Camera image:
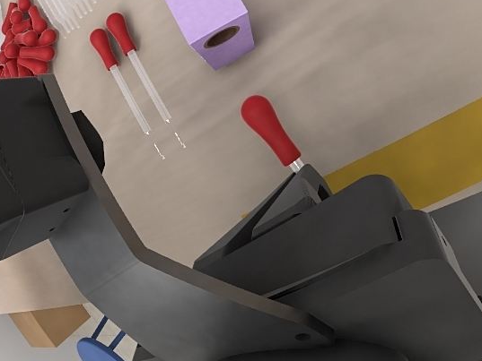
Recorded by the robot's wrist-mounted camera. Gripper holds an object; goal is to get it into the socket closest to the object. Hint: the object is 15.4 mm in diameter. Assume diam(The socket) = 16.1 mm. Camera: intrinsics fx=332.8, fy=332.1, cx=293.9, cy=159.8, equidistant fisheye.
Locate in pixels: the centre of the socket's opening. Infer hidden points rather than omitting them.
(221, 37)

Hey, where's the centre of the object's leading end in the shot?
(247, 98)

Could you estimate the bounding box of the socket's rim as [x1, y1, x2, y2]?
[206, 27, 236, 46]

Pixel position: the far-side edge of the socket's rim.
(224, 41)

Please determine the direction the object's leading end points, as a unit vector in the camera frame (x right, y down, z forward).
[-0.59, -0.80, -0.12]

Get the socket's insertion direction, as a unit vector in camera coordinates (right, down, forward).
[-0.49, -0.86, -0.11]

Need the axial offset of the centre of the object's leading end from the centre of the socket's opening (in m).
0.0317

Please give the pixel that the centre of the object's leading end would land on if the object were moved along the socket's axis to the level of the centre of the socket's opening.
(216, 43)

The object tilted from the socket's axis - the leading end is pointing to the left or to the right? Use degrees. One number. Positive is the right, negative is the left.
-7.0

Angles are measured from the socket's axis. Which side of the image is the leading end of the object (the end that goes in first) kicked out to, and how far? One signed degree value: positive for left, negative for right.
7.0°

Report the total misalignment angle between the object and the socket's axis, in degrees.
7.0
